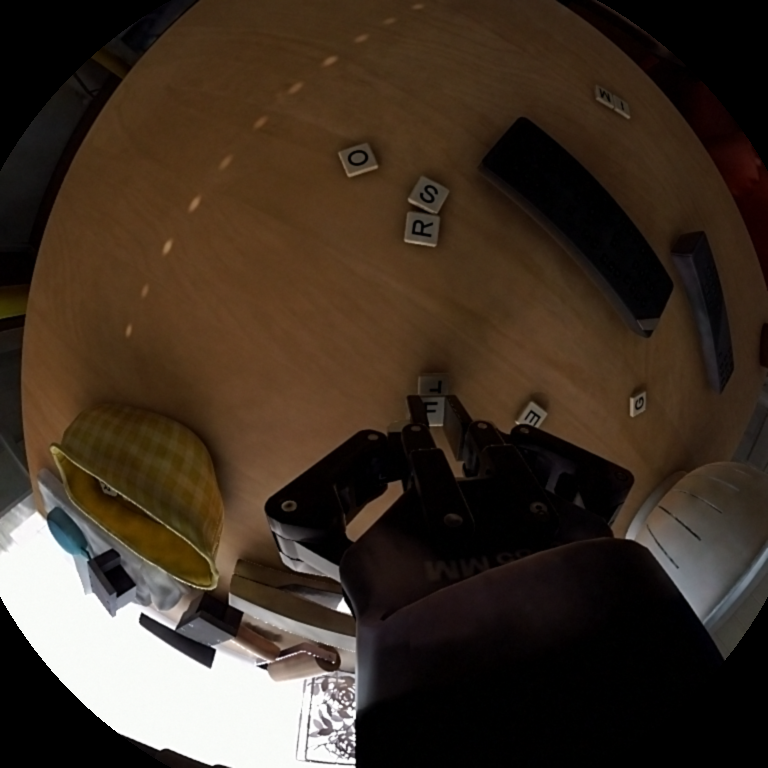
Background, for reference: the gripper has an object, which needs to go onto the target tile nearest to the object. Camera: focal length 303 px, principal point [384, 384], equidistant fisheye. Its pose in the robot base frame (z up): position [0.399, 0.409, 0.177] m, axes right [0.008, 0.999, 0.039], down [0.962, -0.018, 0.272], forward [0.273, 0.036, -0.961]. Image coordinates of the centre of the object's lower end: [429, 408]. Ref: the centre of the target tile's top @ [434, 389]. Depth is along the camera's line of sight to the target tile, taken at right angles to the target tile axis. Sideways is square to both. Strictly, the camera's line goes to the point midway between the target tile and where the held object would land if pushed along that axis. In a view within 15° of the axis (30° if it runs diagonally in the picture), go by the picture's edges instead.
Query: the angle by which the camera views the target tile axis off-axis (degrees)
20.6°
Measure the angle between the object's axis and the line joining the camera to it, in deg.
23.5°
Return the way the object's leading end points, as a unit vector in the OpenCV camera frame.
[-0.04, -0.28, 0.96]
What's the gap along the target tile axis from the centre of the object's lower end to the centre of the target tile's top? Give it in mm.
7.0 mm
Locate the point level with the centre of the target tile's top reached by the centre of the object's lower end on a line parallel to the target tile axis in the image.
[427, 404]
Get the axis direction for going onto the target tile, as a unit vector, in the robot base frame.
[0.00, 0.00, -1.00]
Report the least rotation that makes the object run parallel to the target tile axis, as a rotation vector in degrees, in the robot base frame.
[0, 0, 0]
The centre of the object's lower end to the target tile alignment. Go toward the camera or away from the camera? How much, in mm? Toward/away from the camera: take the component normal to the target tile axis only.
Toward, 5.9 mm
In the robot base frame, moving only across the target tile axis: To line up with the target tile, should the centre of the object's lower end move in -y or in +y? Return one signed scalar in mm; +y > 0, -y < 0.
+4.0
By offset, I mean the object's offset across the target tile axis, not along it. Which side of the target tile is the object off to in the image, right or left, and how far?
Left, 8.2 mm
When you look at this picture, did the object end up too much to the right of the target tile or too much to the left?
left
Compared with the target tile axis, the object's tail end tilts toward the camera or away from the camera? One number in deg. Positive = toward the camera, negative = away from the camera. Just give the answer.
-0.3
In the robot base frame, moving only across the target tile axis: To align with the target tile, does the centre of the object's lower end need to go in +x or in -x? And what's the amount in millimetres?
-x, 9.3 mm
